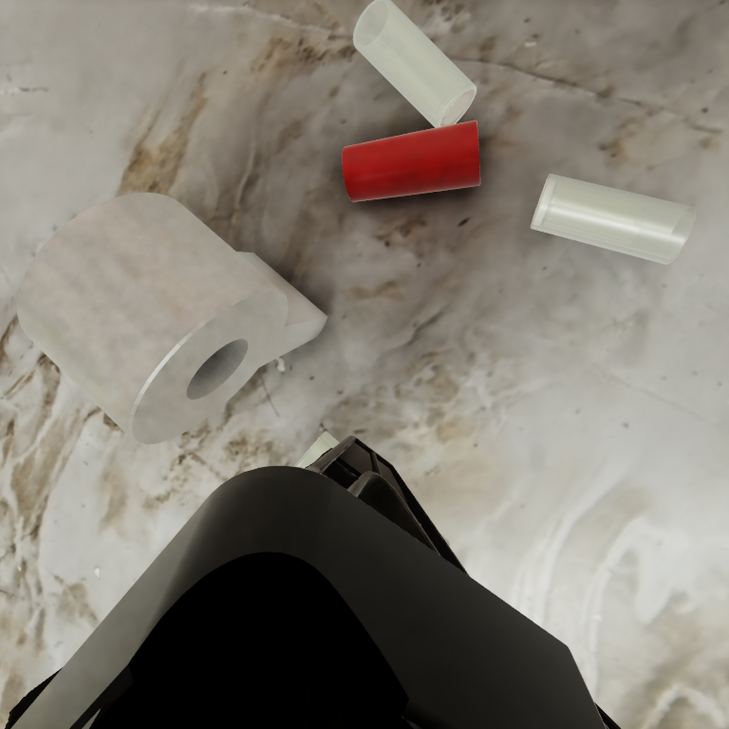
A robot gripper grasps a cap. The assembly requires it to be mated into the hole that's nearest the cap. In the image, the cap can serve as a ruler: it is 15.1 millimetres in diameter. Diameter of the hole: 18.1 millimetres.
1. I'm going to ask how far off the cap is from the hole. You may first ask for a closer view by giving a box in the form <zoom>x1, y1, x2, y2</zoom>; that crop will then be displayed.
<zoom>100, 250, 360, 510</zoom>
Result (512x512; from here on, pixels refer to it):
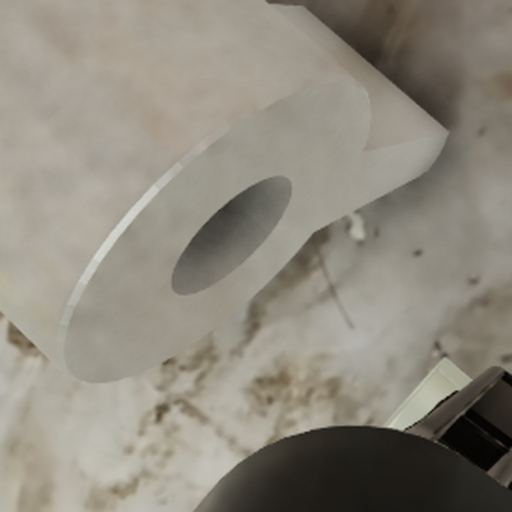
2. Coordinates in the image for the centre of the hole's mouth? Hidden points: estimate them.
[234, 236]
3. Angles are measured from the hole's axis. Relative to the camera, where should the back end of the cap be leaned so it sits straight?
Toward the camera
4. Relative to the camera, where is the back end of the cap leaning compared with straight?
Away from the camera
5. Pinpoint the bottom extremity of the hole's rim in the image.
[175, 293]
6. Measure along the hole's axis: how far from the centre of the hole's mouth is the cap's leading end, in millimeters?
27.6 mm
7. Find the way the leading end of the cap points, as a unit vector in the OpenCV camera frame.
[-0.75, -0.66, 0.01]
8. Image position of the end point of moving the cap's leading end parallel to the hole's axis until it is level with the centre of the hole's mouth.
[225, 246]
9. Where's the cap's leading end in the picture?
[400, 408]
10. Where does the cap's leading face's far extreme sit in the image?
[399, 406]
